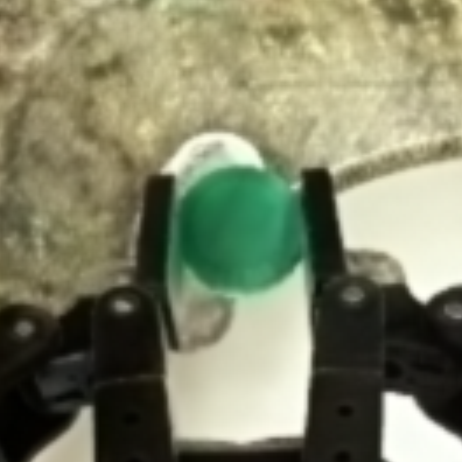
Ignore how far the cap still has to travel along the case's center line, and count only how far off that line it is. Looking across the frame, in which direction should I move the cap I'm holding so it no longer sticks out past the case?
To the left.
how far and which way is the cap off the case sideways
6 mm right
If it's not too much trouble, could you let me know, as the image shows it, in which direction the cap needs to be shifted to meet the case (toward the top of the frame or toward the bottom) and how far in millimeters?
Toward the top of the frame, 15 mm
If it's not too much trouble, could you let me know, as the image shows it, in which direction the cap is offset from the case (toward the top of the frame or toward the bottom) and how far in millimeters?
Toward the bottom of the frame, 15 mm
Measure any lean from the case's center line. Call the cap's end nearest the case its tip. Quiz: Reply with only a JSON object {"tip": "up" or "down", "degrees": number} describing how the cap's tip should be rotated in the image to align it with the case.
{"tip": "up", "degrees": 8}
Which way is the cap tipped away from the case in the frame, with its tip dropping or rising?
dropping
